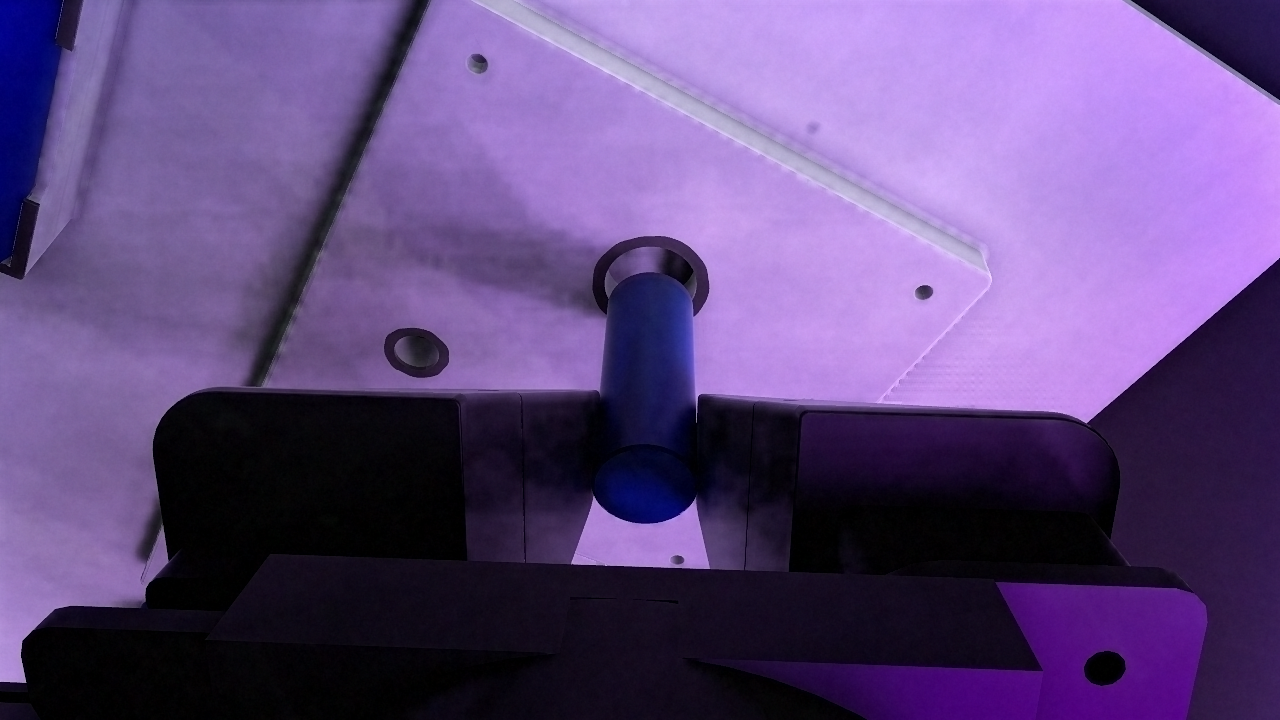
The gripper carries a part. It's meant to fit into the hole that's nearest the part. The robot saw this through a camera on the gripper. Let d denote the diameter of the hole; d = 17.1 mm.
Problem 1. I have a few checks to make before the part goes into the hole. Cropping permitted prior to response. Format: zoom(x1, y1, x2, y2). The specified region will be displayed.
zoom(380, 190, 820, 630)
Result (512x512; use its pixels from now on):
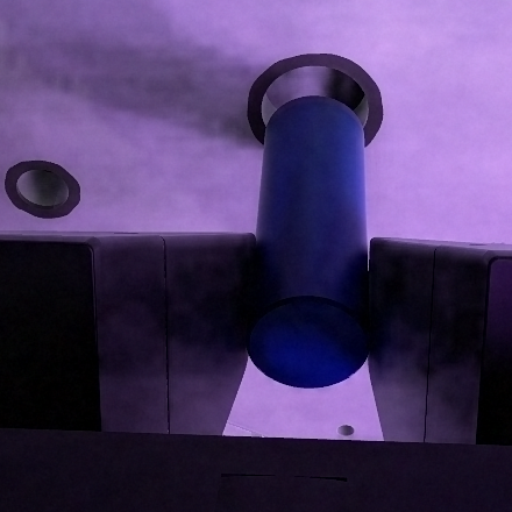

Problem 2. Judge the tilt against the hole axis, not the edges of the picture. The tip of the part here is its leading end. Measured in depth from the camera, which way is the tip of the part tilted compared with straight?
Away from the camera

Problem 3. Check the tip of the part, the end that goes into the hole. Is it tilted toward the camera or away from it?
Away from it

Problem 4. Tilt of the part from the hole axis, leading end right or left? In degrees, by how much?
0 deg

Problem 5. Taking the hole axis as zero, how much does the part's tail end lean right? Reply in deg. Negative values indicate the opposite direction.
0

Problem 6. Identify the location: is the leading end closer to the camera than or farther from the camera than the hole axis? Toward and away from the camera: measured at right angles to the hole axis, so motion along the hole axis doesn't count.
Farther
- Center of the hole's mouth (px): (314, 110)
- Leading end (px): (314, 136)
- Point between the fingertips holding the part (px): (321, 263)
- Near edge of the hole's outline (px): (315, 65)
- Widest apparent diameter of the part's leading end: 99 px
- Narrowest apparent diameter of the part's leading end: 83 px
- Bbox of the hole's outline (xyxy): [261, 65, 368, 152]
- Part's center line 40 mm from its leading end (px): (310, 300)
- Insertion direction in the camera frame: [0.02, -0.64, 0.76]
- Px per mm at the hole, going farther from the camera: 5.1
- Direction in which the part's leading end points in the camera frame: [0.02, -0.58, 0.81]
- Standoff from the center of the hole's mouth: 3 mm
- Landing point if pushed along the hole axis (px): (314, 124)
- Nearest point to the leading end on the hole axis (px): (314, 122)
